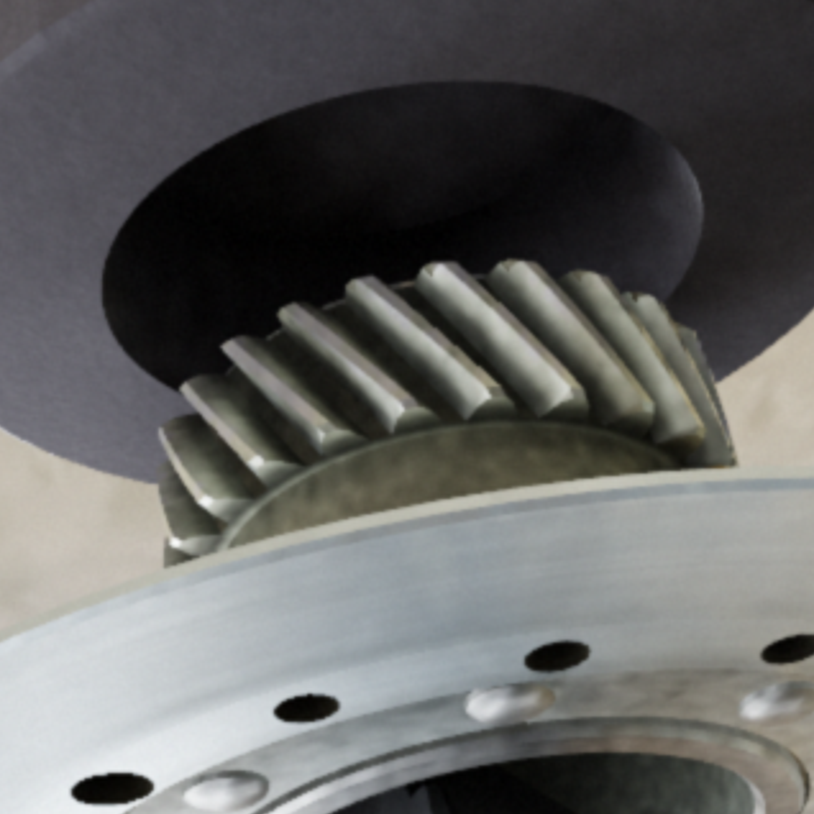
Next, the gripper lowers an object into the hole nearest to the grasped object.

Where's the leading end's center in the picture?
(434, 421)

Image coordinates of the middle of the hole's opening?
(405, 278)

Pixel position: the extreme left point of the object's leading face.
(168, 468)

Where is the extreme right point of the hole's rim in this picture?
(702, 225)

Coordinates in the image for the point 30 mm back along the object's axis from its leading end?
(490, 743)

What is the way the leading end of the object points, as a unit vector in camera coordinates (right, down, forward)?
[-0.14, -0.84, 0.53]

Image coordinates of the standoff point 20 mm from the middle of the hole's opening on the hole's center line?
(445, 499)

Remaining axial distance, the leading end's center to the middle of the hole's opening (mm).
6.8 mm

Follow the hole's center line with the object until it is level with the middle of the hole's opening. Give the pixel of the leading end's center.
(422, 354)

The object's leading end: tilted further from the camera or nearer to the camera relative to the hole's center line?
further

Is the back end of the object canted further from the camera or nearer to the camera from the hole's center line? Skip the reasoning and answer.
nearer

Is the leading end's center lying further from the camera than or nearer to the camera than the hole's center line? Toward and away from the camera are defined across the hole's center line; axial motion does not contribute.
further

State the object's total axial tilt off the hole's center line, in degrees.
6 degrees
